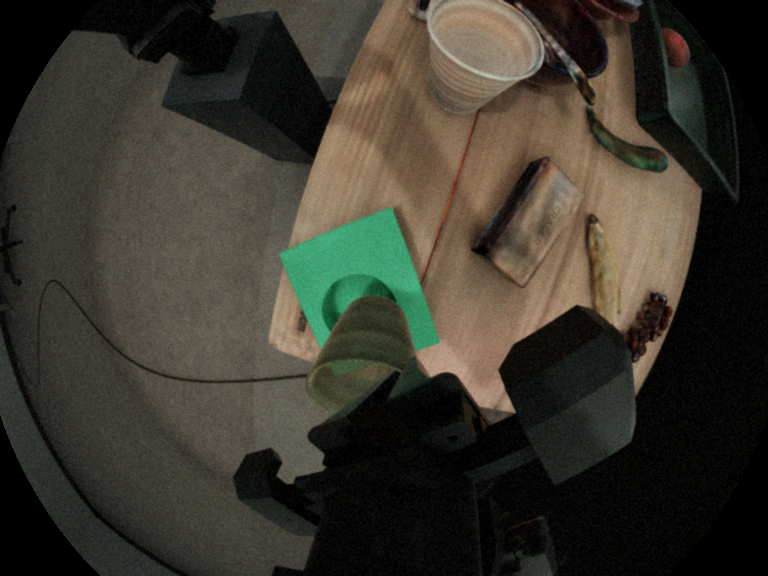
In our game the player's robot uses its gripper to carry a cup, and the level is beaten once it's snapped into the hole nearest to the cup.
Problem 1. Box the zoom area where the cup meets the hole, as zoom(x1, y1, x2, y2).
zoom(280, 260, 470, 450)
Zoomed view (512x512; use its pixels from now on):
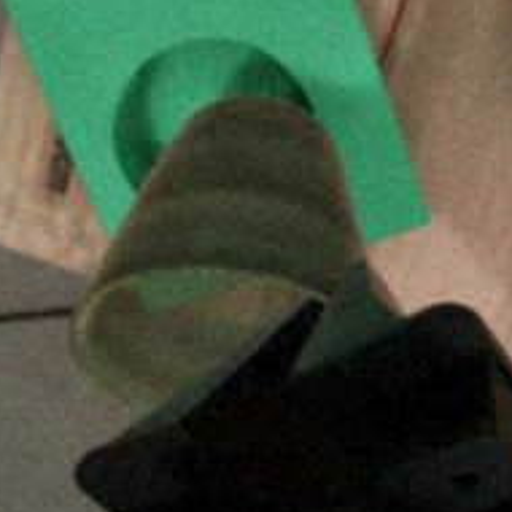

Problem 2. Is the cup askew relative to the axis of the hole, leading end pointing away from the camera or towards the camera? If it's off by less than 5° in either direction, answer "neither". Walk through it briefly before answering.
If it were straight, the cup would be seen about 20° from end-on
It's seen about 42° from end-on
Its rear end leans 42 - 20 = 22° away from the camera, so its leading end points towards the camera
Final answer: towards

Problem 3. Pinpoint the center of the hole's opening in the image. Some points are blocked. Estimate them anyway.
(213, 139)

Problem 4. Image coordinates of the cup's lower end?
(256, 157)

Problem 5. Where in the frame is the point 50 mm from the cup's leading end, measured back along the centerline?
(239, 275)

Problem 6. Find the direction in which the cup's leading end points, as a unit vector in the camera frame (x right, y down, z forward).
[0.07, -0.57, 0.82]

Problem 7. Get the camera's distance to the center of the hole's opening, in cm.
25.6 cm

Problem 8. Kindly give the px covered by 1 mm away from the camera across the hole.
2.8

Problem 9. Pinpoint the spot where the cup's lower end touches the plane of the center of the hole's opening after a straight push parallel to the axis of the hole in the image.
(258, 147)
